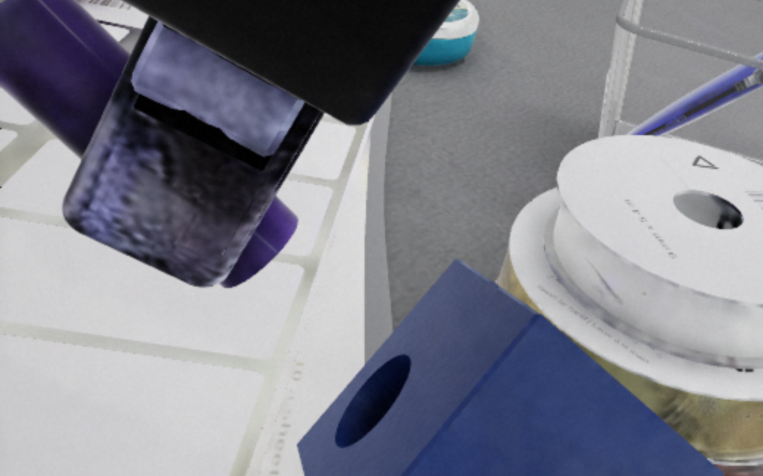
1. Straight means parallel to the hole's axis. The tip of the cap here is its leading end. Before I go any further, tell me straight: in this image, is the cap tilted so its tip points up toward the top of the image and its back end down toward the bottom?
No
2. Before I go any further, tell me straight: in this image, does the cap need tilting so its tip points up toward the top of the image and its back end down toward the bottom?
Yes
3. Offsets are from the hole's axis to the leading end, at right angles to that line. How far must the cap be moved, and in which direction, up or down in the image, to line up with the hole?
7 mm down
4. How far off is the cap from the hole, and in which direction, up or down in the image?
7 mm up
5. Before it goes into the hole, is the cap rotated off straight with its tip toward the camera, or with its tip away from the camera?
It's rotated with its tip away from the camera.
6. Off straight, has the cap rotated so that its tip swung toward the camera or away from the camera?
Away from the camera
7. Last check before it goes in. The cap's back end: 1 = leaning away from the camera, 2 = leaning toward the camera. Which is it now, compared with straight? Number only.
2
